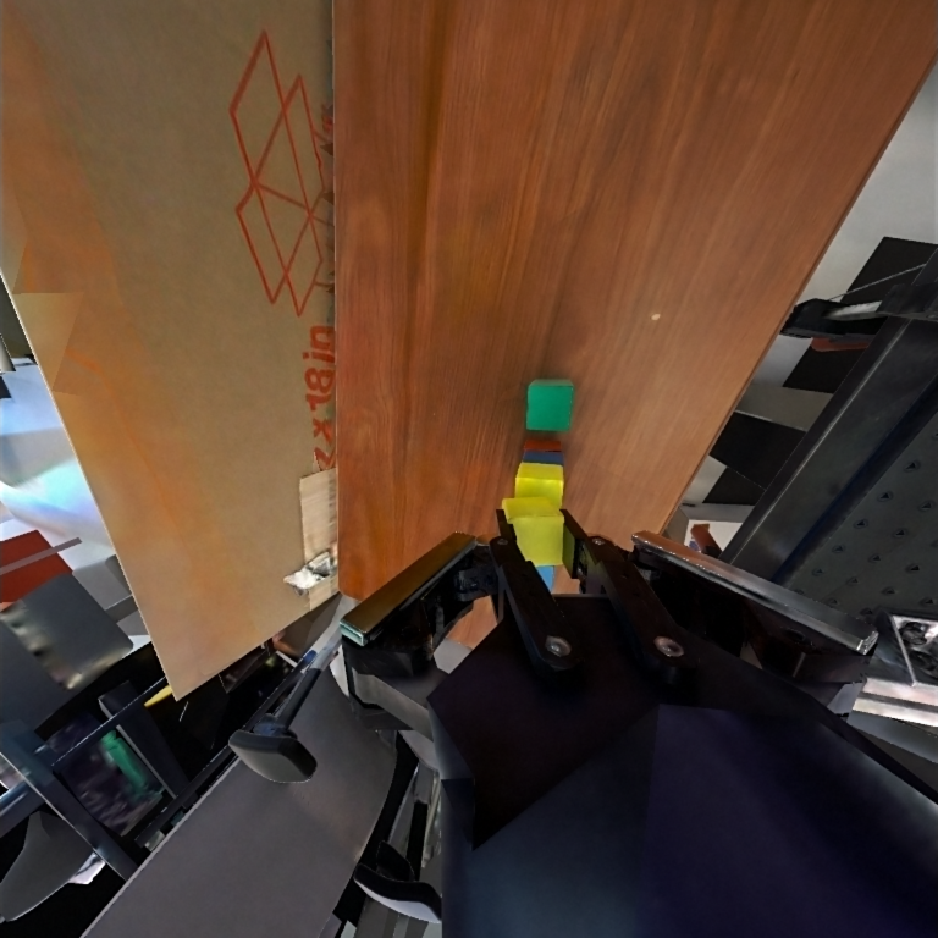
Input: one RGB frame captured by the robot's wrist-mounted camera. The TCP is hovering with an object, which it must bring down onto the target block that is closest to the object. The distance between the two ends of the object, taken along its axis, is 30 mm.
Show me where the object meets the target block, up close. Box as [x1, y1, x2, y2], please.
[460, 380, 670, 590]
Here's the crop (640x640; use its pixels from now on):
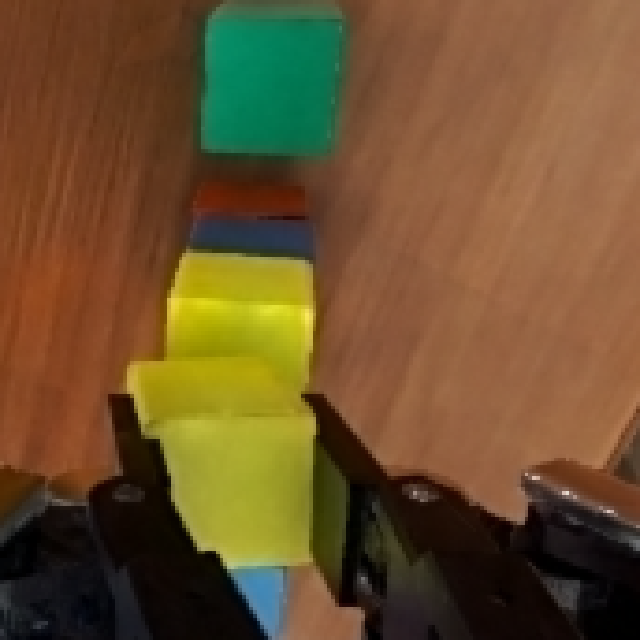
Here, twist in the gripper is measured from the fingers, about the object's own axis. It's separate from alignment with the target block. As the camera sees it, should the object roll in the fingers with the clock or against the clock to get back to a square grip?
with the clock
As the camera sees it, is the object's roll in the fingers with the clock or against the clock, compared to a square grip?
against the clock
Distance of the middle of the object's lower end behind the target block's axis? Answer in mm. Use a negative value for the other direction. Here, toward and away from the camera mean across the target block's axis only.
-5.7
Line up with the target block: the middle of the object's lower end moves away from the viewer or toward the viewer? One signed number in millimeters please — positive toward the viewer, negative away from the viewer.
-5.7
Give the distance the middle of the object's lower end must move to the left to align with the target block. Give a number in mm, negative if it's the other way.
-6.0
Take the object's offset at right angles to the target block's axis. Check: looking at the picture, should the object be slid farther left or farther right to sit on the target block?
Farther right
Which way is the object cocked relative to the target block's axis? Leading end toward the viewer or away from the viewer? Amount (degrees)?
10 degrees away
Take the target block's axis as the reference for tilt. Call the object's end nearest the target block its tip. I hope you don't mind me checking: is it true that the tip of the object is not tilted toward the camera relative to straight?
Yes
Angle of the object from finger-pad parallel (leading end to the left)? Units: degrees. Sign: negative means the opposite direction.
1
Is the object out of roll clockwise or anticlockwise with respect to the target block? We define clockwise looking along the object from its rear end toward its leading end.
anticlockwise
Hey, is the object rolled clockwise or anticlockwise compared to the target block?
anticlockwise
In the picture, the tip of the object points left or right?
left
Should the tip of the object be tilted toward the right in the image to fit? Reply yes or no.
yes
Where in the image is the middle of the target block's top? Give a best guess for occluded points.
[229, 434]
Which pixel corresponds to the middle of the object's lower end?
[200, 424]
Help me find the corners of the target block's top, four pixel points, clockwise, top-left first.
[167, 296], [316, 310], [286, 561], [155, 539]
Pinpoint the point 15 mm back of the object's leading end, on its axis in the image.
[215, 456]
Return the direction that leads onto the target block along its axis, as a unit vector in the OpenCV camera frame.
[0.28, -0.35, 0.89]
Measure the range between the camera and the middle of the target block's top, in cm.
19.0 cm
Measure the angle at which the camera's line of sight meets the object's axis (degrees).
25
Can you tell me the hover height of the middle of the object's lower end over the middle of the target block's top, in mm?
7.6
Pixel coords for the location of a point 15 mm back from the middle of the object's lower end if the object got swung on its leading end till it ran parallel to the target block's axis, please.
[193, 465]
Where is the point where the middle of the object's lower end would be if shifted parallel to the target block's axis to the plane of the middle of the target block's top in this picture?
[204, 405]
